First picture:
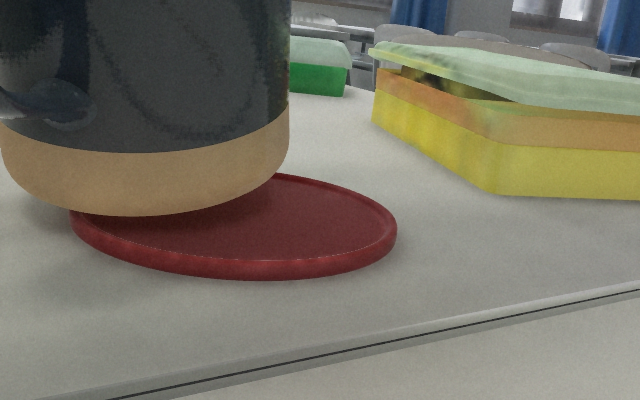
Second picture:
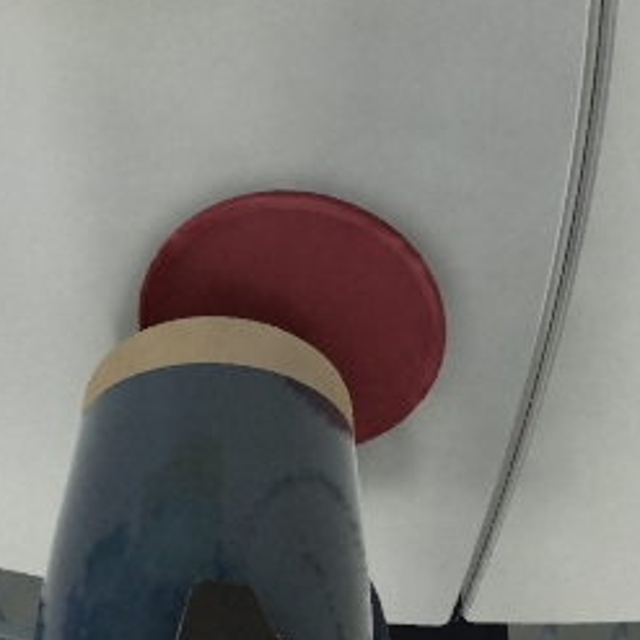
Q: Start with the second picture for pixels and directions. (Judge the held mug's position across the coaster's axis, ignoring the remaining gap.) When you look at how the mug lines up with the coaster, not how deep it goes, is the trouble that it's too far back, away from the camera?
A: Yes
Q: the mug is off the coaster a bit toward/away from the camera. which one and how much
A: away, 22.2 mm
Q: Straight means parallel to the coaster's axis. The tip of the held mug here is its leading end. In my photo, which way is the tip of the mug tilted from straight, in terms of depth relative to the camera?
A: Toward the camera
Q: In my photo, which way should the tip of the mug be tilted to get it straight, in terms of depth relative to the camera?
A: Away from the camera
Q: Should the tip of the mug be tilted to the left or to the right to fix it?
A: The tip should be tilted to the right.
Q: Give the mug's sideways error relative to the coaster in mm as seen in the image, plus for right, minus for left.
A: -15.4 mm
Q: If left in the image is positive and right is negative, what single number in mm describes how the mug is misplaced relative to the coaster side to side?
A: +15.4 mm
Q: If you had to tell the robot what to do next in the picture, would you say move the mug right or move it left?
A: I'd say move it right.
